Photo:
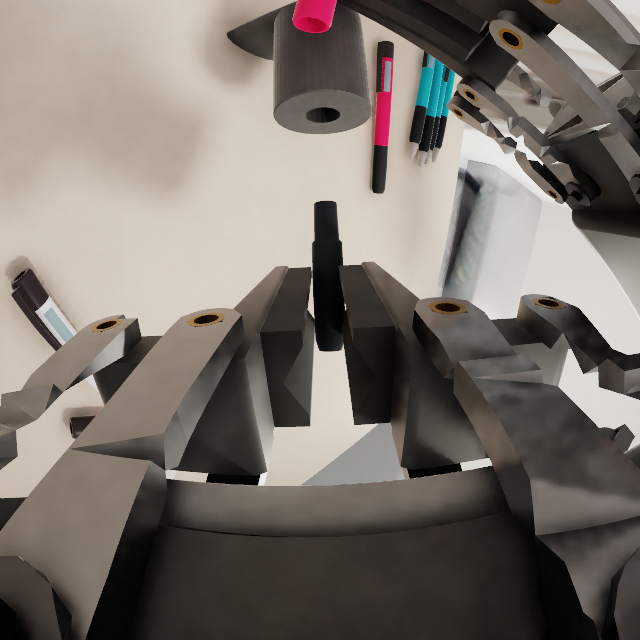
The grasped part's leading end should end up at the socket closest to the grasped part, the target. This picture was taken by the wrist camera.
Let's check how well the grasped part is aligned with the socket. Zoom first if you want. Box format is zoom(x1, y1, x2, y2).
zoom(180, 70, 440, 330)
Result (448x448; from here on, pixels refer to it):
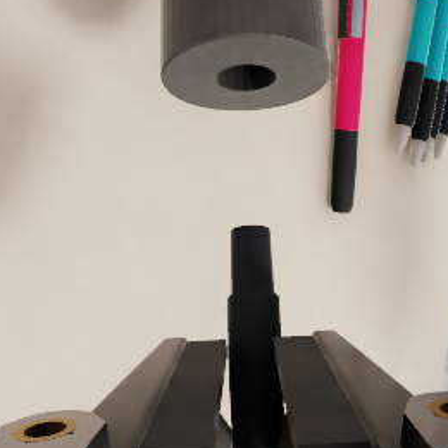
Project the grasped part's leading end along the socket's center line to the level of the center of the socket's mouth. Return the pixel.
[243, 79]
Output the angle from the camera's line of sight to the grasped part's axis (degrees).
73
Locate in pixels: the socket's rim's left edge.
[215, 79]
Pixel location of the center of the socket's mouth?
[246, 78]
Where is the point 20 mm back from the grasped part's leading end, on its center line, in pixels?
[254, 327]
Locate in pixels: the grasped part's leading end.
[250, 230]
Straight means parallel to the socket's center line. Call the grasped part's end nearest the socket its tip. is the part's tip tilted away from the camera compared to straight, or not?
yes
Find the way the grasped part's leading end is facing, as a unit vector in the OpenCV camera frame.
[-0.04, -1.00, -0.05]
